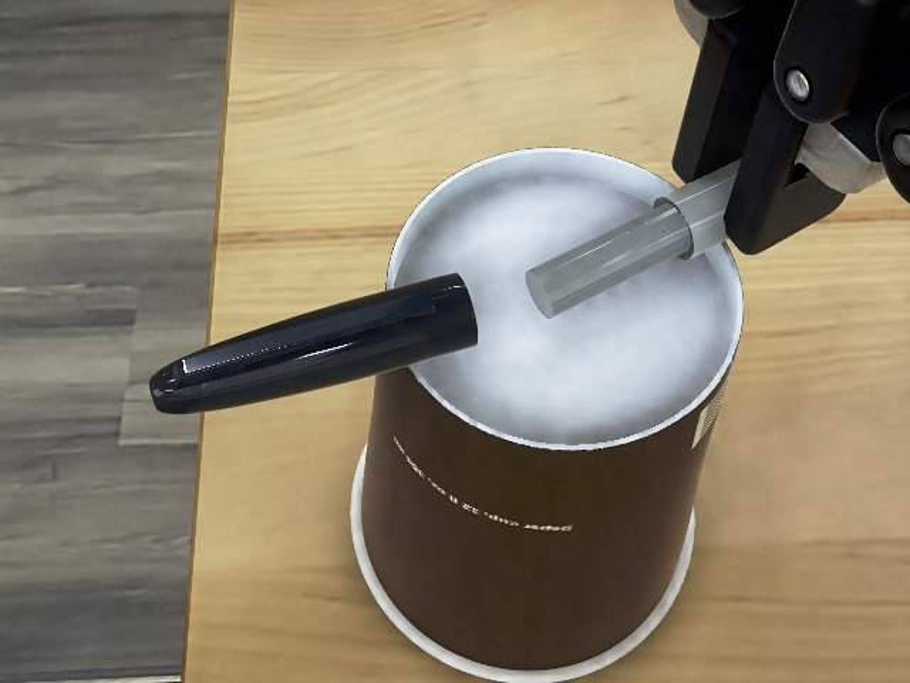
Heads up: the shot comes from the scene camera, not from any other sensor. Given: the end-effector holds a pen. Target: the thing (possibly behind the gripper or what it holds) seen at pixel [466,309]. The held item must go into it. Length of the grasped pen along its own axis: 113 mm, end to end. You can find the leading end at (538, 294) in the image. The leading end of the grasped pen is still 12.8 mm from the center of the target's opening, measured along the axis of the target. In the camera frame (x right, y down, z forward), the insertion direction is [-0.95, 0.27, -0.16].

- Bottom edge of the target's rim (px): (475, 340)
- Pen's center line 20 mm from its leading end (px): (640, 244)
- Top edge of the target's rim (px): (458, 277)
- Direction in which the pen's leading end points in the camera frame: [-0.88, 0.43, -0.20]
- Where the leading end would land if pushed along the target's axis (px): (465, 315)
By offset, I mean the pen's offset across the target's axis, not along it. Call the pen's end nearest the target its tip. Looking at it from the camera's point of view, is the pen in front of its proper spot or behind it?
behind
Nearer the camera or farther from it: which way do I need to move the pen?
Nearer the camera.
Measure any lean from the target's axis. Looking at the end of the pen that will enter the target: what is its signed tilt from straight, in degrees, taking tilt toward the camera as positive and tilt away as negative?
3°
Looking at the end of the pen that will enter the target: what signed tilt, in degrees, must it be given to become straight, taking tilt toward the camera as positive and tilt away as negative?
-3°
